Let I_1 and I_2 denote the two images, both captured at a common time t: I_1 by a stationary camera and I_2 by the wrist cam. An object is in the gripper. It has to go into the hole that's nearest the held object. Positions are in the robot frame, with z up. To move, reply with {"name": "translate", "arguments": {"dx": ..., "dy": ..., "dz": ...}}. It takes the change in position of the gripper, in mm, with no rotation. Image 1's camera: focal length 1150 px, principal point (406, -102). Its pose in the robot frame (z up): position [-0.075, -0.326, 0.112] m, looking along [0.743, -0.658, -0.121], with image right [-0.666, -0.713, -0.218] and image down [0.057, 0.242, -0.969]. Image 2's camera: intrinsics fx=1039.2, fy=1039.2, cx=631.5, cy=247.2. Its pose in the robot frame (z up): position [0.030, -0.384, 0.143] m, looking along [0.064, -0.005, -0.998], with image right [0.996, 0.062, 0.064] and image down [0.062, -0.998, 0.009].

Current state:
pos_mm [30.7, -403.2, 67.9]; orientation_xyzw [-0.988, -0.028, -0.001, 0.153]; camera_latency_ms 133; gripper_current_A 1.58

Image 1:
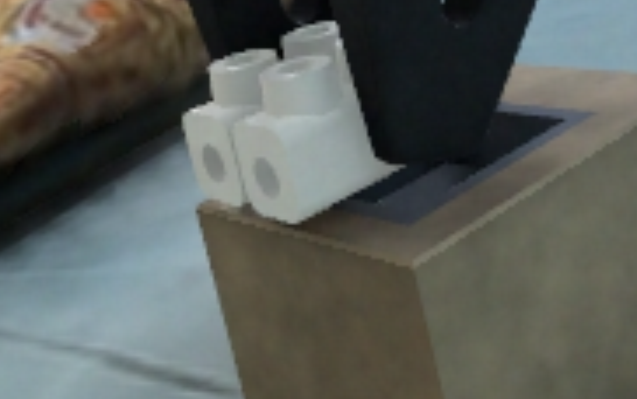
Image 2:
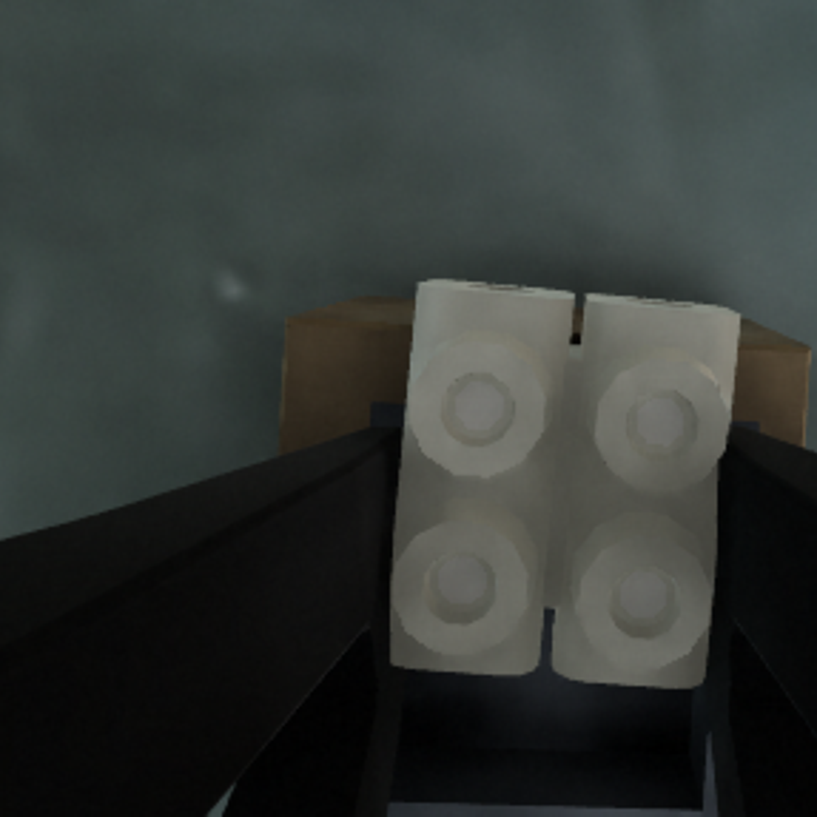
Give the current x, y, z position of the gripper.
[30.7, -403.2, 67.9]
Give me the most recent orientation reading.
[-0.988, -0.028, -0.001, 0.153]
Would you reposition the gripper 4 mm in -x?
{"name": "translate", "arguments": {"dx": -4.0, "dy": 0.0, "dz": 0.0}}
